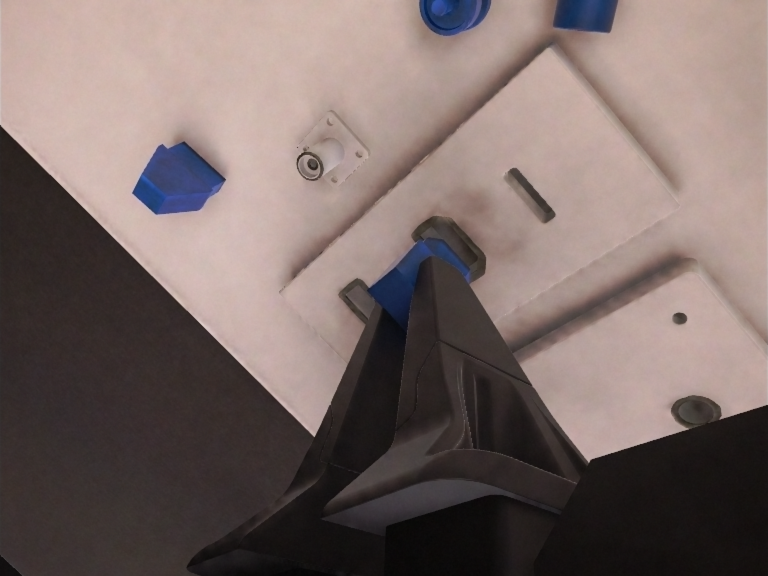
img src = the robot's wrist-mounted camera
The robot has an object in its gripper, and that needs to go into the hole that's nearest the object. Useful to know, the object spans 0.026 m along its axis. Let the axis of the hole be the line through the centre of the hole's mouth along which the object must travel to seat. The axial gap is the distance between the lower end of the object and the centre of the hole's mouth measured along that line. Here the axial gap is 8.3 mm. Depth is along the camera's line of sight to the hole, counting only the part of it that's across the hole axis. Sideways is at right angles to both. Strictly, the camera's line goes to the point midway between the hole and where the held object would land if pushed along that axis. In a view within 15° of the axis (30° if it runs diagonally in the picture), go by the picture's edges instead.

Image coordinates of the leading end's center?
(446, 262)
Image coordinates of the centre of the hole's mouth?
(452, 250)
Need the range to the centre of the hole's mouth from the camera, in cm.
17.2 cm
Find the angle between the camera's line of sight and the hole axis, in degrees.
30
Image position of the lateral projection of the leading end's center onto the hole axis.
(444, 263)
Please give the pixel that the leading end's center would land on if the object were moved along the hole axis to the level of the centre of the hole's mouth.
(454, 249)
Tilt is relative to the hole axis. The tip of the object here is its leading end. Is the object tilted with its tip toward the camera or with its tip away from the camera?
It's tilted 4° with its tip toward the camera.
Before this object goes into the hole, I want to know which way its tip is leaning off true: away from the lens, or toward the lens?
Toward the lens
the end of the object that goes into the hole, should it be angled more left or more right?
left
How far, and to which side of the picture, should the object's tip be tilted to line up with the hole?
4° to the left
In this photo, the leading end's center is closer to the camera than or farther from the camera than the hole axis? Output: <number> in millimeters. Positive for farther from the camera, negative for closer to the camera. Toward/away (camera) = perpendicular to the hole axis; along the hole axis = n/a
-0.5
